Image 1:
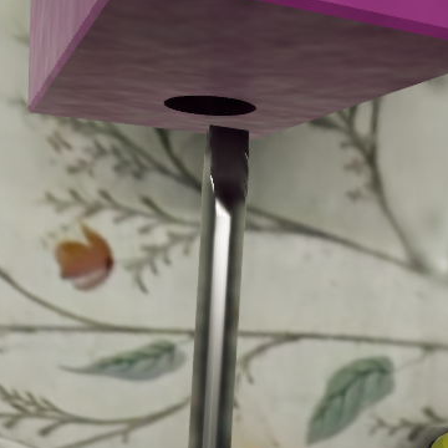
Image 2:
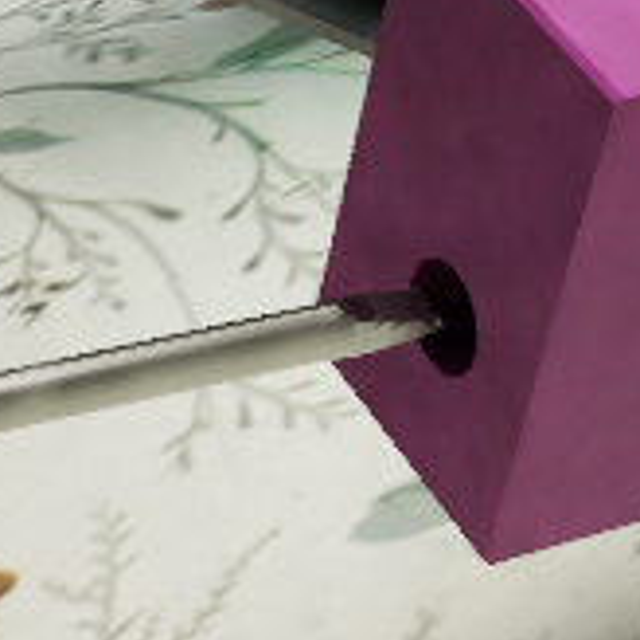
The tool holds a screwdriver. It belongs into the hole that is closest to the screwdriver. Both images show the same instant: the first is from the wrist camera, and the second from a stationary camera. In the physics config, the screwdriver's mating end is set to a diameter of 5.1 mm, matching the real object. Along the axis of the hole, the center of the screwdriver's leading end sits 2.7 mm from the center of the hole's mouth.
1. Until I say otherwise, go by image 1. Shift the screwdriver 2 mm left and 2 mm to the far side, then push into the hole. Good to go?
Yes. It's already straight, so go ahead.
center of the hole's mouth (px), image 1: (210, 106)
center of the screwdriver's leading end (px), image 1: (228, 128)
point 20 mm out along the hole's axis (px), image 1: (204, 282)
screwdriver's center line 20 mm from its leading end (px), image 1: (217, 308)
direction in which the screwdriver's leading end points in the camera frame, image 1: [0.06, -1.00, -0.02]
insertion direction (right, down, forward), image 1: [0.04, -1.00, -0.03]
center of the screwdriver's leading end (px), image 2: (430, 308)
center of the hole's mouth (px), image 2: (443, 317)
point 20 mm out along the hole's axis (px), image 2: (240, 367)
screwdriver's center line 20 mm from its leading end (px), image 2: (221, 353)
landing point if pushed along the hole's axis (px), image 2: (457, 301)
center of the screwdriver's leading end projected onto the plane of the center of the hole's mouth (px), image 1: (229, 103)
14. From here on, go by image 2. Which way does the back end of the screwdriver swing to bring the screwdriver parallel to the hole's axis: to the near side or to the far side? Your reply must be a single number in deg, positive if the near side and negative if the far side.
1
